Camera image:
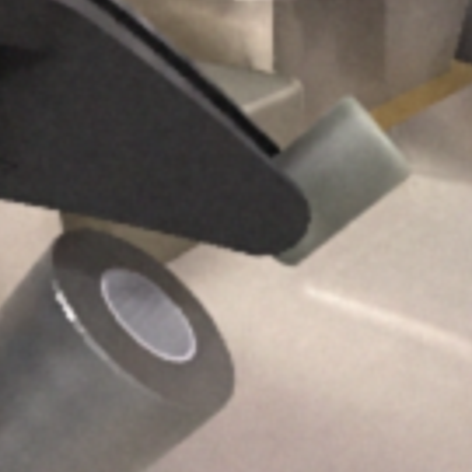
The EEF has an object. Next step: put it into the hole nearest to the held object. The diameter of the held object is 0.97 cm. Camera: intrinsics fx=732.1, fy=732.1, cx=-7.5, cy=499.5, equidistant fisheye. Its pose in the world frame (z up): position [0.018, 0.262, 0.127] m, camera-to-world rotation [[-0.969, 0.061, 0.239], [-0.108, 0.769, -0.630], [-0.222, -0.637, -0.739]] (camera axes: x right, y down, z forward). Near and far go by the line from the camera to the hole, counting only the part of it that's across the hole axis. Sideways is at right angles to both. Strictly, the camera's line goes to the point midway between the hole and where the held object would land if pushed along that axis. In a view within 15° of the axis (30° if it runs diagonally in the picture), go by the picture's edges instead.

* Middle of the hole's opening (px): (149, 313)
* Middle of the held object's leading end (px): (260, 232)
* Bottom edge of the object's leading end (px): (291, 269)
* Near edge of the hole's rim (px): (130, 330)
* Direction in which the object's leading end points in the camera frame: [-0.59, 0.46, 0.67]
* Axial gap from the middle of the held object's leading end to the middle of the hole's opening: 15 mm
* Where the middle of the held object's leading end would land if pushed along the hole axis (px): (166, 324)
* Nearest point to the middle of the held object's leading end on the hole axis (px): (244, 219)
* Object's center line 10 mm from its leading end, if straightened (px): (328, 167)

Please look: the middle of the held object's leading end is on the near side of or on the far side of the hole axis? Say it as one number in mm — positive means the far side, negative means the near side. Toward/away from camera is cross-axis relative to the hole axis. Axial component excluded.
1

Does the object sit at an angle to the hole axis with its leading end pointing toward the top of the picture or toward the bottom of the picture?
Up

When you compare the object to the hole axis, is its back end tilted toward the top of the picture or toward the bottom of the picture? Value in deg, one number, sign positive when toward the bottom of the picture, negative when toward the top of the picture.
4

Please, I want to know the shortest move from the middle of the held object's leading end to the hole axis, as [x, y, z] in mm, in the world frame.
[1.7, -0.1, 1.6]

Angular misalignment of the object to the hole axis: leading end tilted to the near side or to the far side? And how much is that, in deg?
3° to the near side

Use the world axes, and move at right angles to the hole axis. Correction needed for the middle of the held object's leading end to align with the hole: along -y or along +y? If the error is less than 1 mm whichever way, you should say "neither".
neither

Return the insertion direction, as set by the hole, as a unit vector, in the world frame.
[0.69, -0.02, -0.72]

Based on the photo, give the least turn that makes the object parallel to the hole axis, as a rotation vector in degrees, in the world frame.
[-1, 5, -1]
